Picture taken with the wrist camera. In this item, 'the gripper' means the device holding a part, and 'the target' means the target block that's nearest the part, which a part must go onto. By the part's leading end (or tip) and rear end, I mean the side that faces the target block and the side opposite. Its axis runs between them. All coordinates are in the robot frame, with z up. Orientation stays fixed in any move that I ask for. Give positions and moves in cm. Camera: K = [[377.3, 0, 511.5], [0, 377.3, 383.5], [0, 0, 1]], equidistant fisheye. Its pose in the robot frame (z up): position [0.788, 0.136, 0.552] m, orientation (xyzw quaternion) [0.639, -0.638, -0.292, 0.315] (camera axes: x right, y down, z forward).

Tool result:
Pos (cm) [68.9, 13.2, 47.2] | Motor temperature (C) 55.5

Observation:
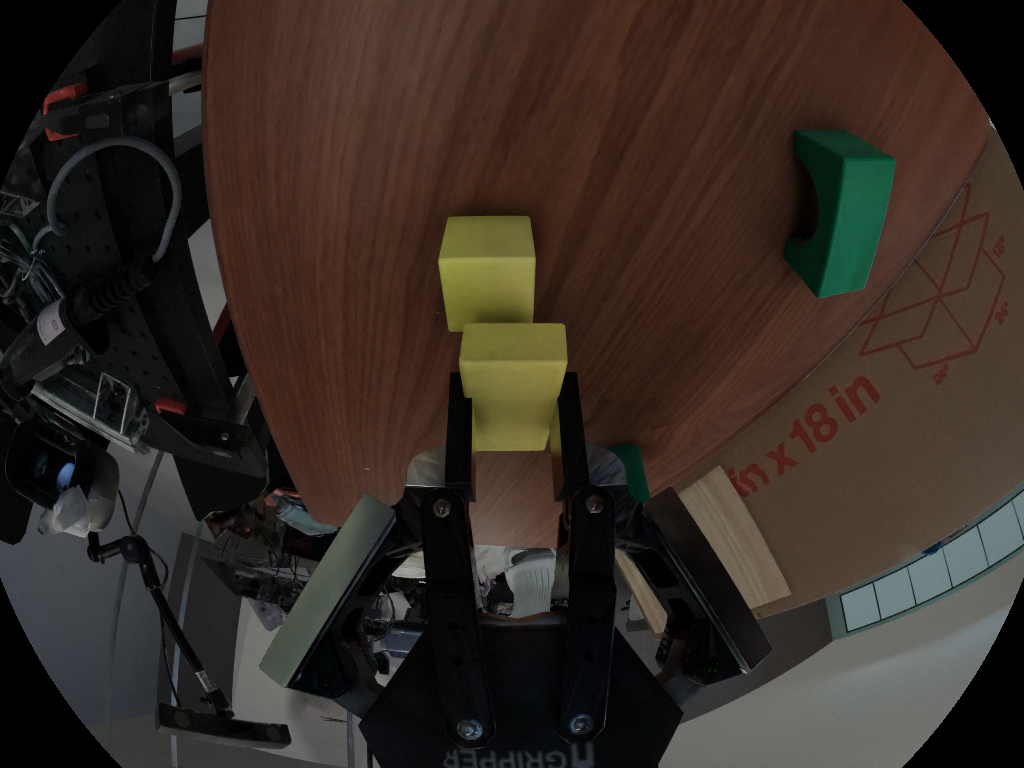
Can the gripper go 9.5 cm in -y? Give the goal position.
[68.9, 3.7, 47.2]
